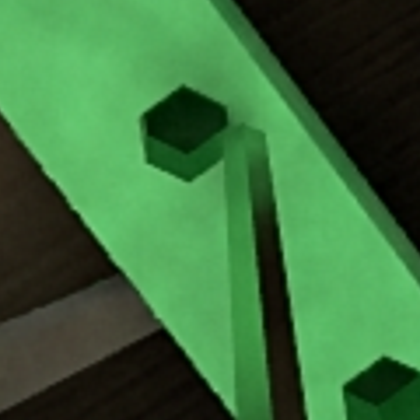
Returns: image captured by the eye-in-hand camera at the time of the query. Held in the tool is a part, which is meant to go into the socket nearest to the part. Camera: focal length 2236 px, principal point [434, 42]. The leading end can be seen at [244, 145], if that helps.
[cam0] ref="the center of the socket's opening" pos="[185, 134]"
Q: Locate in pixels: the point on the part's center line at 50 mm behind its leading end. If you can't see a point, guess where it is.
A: [285, 263]
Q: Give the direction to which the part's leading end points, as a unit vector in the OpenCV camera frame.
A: [-0.14, -0.12, 0.98]
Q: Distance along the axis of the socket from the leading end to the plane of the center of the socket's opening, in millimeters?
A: Hard to tell when looking along the axis: about 0 to 8 mm. A side view would help.
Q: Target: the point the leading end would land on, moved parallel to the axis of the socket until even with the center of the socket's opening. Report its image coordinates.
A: [244, 145]
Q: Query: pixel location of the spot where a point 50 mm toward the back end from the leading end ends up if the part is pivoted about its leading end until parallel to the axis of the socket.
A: [266, 292]
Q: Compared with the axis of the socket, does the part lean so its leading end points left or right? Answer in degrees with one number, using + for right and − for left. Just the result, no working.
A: -2
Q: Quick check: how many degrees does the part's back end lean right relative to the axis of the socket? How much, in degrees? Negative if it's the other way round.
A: 2
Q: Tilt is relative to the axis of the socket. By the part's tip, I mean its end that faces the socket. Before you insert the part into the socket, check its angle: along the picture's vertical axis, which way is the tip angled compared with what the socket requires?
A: Down
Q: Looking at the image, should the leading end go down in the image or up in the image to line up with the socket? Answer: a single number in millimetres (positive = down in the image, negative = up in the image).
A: -1.2
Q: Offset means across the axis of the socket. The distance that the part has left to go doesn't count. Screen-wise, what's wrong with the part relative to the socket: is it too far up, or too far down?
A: It's too far down on the screen.
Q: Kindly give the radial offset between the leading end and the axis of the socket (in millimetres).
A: 5.6 mm
